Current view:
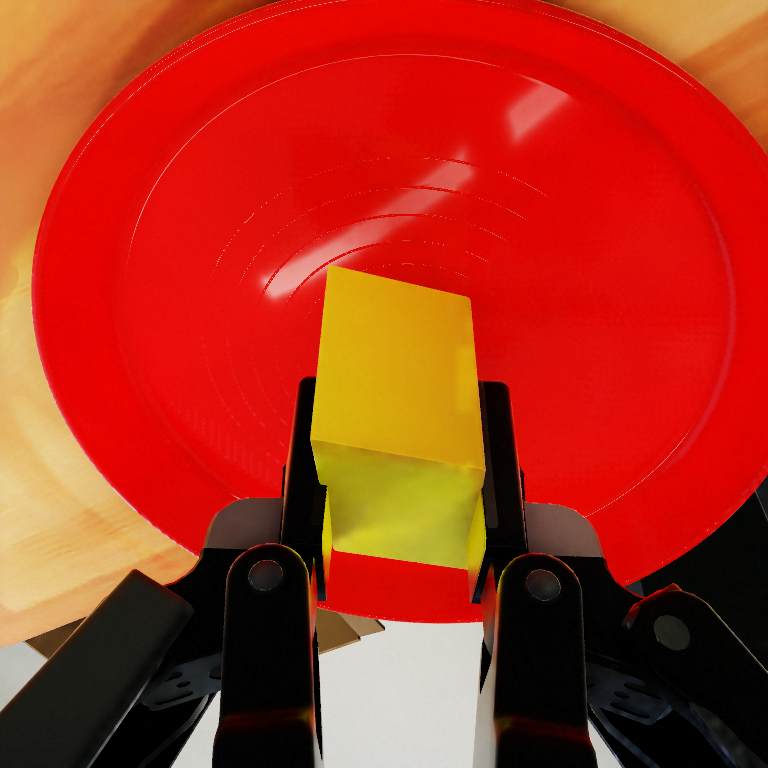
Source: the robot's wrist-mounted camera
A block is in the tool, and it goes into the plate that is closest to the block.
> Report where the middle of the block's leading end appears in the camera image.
(402, 347)
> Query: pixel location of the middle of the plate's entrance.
(406, 411)
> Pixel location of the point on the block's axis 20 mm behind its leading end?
(402, 424)
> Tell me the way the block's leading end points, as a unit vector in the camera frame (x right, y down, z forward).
[0.02, -0.78, 0.63]
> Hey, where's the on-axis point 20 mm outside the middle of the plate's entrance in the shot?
(400, 470)
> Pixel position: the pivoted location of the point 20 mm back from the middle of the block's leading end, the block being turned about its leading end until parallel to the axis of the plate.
(394, 408)
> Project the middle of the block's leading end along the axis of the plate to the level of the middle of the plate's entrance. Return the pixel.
(405, 324)
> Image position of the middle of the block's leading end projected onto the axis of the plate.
(403, 436)
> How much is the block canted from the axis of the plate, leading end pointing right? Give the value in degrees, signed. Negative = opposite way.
-5
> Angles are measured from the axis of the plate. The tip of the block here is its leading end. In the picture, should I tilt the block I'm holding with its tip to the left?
No
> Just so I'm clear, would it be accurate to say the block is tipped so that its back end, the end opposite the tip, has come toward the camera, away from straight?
No
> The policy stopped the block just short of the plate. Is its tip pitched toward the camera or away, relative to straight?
Its tip is pitched toward the camera.
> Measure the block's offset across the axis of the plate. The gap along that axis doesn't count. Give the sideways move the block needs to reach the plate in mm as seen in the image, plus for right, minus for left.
+2.6 mm
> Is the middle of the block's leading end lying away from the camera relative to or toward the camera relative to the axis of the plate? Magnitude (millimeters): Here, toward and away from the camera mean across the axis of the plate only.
25.3 mm toward
